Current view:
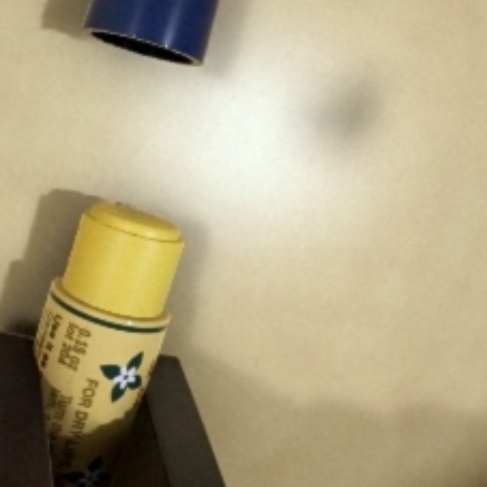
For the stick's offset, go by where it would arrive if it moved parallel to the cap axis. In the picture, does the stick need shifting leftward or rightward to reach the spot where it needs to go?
It needs shifting leftward.
